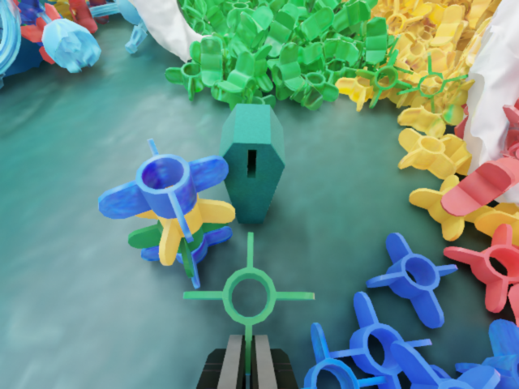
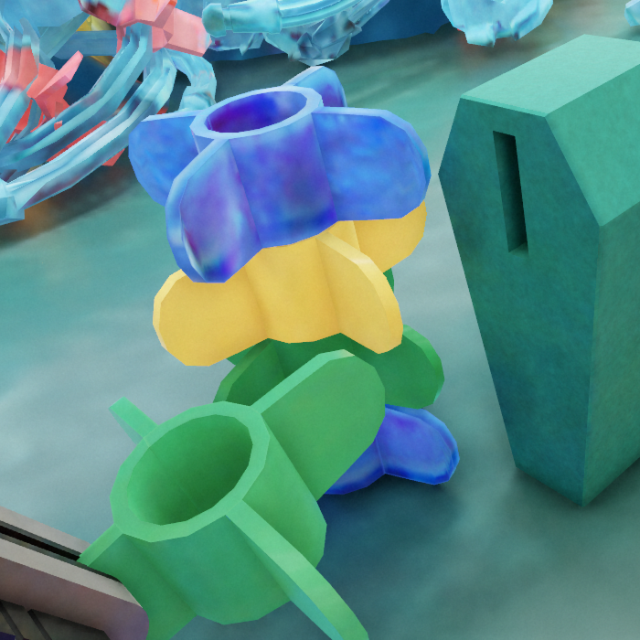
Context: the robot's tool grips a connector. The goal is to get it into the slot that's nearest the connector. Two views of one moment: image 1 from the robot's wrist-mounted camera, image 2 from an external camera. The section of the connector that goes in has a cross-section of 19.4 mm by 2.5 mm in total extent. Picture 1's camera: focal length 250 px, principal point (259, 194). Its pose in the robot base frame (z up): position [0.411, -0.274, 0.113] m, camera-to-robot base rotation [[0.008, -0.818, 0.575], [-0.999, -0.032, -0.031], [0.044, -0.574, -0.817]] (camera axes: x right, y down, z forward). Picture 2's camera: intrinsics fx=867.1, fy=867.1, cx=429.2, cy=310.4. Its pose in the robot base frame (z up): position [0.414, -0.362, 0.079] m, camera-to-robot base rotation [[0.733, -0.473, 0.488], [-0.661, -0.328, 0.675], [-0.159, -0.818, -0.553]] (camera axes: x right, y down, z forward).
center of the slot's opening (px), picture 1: (251, 164)
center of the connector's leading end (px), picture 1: (250, 233)
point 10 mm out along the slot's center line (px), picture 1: (251, 180)
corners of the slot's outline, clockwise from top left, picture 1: (247, 149), (256, 149), (255, 178), (247, 177)
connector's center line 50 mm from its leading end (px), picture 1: (248, 354)
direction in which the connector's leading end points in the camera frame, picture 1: [0.00, -0.91, 0.42]
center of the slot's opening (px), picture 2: (511, 197)
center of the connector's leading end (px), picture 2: (374, 374)
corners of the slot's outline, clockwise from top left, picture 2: (492, 130), (515, 136), (529, 260), (508, 252)
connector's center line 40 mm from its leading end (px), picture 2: (151, 576)
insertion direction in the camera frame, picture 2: [0.73, -0.47, 0.49]
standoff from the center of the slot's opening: 32.0 mm
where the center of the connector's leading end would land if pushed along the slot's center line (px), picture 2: (523, 275)
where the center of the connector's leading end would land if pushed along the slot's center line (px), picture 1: (252, 181)
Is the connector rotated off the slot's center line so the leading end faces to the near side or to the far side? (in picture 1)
near side
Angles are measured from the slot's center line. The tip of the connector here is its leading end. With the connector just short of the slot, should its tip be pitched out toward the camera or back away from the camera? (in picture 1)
Back away from the camera
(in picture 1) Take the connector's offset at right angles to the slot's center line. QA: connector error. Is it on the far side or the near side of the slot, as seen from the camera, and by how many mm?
Far side, 14.1 mm
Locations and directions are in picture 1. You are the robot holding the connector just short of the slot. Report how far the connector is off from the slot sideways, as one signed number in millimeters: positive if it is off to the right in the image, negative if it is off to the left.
+0.7 mm
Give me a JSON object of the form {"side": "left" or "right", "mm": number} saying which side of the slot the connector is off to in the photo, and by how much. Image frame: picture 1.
{"side": "right", "mm": 0.7}
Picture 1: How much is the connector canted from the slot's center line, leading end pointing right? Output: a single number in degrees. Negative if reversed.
-1
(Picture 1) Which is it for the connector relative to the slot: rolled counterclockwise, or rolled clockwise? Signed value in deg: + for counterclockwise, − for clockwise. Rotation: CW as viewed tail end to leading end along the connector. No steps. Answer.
0
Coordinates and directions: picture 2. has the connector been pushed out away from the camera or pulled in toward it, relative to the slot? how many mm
pushed out away from the camera, 8.2 mm
